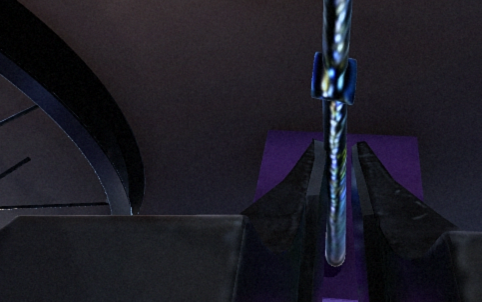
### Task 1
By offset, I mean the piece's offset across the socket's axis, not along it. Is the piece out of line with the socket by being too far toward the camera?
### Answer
No
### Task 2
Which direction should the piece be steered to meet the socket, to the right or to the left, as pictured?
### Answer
It should be steered to the left.
